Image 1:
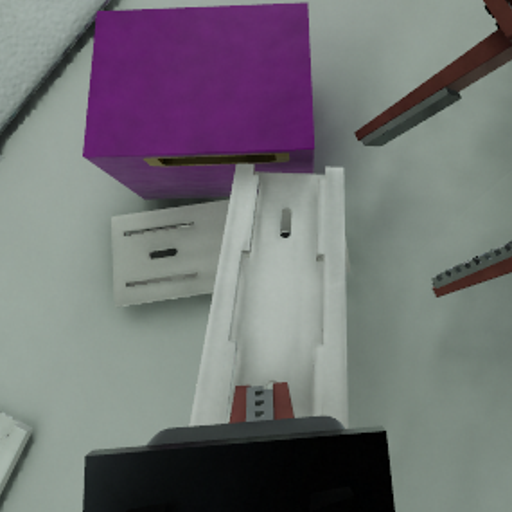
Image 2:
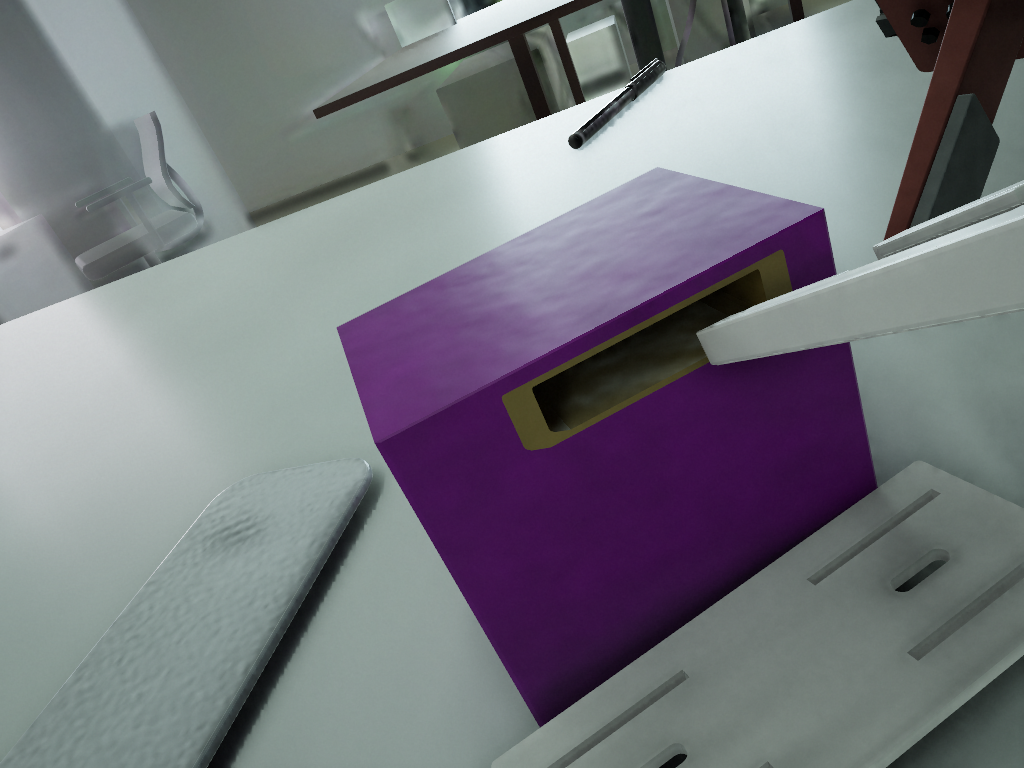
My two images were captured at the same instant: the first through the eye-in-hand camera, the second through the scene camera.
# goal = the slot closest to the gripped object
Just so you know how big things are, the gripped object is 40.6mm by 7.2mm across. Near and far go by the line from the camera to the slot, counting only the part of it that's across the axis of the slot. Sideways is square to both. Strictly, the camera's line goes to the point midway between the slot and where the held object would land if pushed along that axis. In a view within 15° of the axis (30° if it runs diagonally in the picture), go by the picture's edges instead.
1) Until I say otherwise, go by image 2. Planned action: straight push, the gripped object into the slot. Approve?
Not yet. Tilt the gripped object's tail end 13.8° toward the bottom of the picture and 25.4° further from the camera, pivoting on its leading end. Move the gripped object 20.3 mm toward the bottom of the picture and 18.2 mm nearer to the camera. Then push it straight in.
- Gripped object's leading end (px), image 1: [289, 170]
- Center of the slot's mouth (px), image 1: [218, 160]
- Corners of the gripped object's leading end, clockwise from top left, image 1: [236, 162], [343, 167], [342, 178], [237, 174]
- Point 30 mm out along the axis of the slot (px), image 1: [216, 240]
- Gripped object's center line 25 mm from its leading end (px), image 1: [285, 224]
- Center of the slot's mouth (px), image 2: [656, 353]
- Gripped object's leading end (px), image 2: [809, 298]
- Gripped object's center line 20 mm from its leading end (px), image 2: [868, 278]
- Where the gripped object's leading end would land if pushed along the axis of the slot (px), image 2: [792, 290]
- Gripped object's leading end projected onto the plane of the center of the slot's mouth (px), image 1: [289, 158]
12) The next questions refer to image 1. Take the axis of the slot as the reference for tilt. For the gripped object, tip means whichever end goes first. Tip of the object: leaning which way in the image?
Right
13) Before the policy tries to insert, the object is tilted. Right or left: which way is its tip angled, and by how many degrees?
Right, 6.5 degrees
